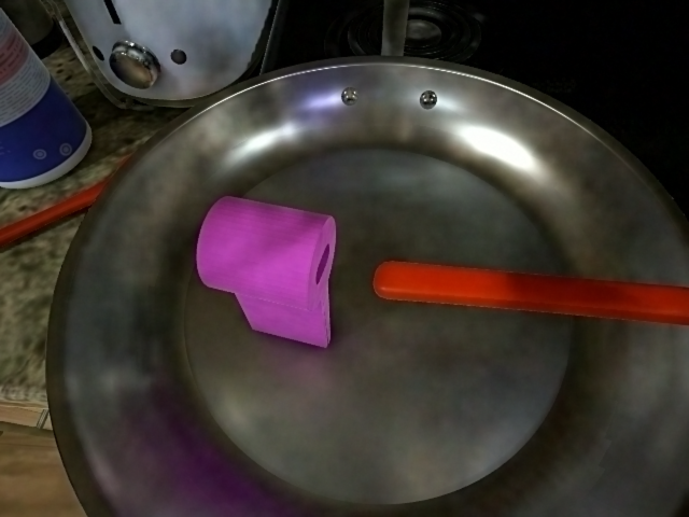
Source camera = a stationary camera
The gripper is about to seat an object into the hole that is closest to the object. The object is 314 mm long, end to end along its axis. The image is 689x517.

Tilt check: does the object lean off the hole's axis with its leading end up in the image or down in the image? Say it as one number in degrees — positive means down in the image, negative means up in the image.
7
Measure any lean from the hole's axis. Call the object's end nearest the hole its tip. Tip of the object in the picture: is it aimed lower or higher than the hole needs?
lower
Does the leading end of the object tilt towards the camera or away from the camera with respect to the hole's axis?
Away
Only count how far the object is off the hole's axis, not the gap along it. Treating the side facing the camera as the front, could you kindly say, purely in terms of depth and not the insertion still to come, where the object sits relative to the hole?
Behind it
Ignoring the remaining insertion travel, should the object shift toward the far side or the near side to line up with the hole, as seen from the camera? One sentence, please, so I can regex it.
It should shift toward the near side.
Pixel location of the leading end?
x=375, y=278
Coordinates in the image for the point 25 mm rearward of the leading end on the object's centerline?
x=436, y=283
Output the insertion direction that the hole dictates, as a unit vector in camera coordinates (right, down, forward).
[-0.97, -0.20, 0.16]
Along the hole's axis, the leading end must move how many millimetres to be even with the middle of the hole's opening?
21.2 mm
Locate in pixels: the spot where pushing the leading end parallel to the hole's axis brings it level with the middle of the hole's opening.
x=326, y=267
